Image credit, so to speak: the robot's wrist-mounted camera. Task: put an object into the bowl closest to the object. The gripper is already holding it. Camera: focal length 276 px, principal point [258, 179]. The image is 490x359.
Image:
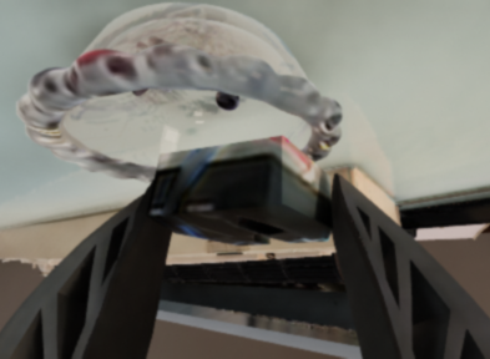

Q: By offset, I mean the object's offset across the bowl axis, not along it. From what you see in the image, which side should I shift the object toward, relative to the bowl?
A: The left

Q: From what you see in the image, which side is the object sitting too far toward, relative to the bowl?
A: The right

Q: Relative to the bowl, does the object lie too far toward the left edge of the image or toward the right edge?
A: It lies too far toward the right edge.

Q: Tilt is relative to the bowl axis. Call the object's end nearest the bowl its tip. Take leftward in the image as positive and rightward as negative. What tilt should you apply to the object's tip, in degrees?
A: 3°

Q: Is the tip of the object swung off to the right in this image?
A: Yes.

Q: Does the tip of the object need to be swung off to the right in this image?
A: No.

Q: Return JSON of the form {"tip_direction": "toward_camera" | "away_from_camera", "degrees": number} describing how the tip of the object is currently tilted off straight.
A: {"tip_direction": "away_from_camera", "degrees": 9}
